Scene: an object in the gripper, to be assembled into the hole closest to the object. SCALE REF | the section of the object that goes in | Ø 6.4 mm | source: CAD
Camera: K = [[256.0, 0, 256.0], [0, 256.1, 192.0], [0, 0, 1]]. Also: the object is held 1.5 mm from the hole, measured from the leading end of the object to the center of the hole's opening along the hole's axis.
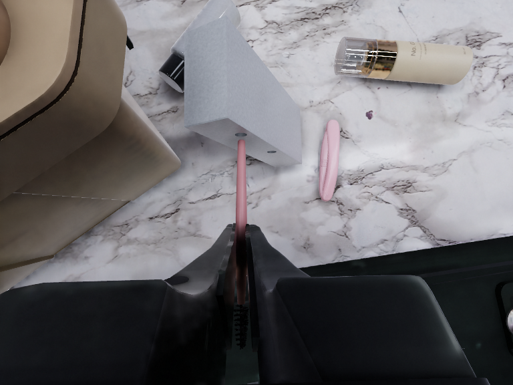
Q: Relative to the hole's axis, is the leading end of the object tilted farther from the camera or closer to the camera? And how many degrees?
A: 5 degrees farther
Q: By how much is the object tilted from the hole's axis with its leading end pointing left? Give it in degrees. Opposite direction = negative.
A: -1
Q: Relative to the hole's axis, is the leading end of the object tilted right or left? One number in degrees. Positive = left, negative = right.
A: -1
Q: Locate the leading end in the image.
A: (241, 140)
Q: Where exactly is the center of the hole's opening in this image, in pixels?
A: (240, 134)
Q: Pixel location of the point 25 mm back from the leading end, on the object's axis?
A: (241, 179)
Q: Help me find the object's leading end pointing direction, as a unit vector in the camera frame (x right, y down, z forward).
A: [-0.01, -0.98, 0.18]
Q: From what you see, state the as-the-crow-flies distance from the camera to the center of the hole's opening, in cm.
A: 15.7 cm
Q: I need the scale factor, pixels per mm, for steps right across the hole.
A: 1.7
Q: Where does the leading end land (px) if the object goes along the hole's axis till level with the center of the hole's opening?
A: (241, 138)
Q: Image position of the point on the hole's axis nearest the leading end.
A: (240, 137)
